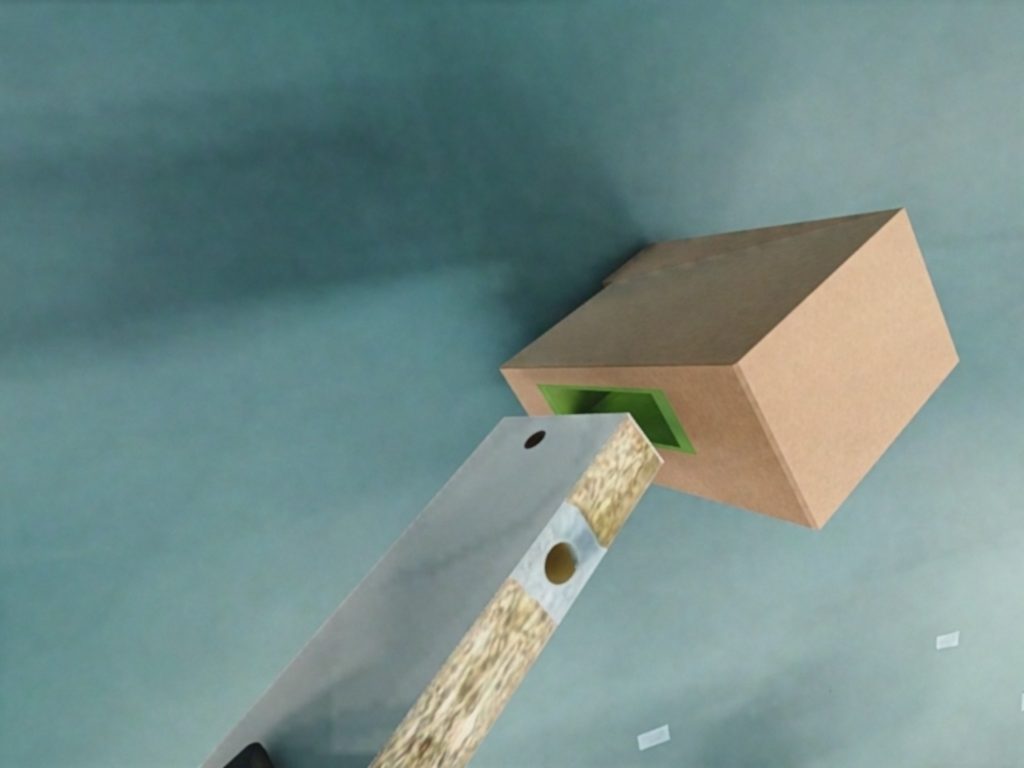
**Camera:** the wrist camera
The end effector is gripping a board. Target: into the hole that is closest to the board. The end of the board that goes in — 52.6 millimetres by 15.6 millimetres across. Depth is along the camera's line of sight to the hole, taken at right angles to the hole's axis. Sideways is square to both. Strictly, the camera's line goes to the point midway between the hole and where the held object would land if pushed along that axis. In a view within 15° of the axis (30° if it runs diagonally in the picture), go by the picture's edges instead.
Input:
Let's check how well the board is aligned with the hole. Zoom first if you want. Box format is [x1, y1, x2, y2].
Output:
[210, 148, 830, 768]
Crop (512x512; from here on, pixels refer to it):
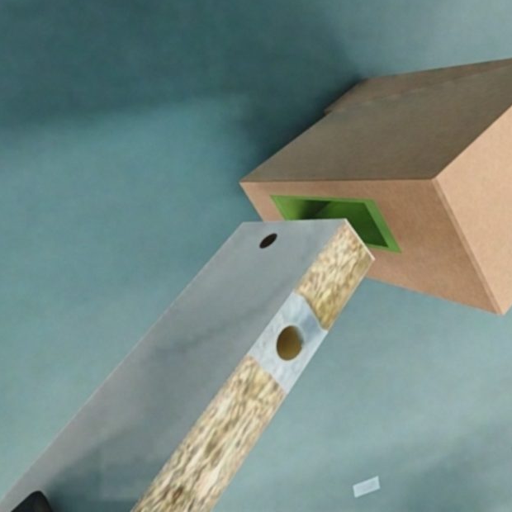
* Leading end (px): (299, 238)
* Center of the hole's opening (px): (324, 219)
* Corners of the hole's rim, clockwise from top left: (276, 197), (364, 202), (389, 247), (296, 230)
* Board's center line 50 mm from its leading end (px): (198, 368)
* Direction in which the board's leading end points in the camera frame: [0.60, -0.67, 0.44]
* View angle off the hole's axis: 65°
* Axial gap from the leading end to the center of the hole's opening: 15.4 mm
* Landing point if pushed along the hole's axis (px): (332, 210)
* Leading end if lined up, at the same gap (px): (293, 246)
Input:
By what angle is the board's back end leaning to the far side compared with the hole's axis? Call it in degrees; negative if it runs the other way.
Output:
-5
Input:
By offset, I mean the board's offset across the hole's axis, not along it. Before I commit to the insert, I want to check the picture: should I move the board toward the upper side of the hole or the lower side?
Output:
Move it toward the lower side in the picture.
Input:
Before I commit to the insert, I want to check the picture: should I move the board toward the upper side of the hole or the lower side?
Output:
Move it toward the lower side in the picture.
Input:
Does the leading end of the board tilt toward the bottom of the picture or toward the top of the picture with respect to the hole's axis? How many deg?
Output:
Up, 10°
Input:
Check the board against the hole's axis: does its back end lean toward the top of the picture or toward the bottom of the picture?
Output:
Down
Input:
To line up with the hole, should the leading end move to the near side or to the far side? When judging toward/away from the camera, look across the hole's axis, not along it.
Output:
Far side
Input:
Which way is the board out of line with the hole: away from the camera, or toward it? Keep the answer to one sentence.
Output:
It is out of line toward the camera.
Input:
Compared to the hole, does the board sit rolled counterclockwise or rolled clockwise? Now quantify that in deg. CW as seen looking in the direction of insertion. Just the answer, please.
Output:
0°
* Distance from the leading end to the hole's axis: 9.3 mm
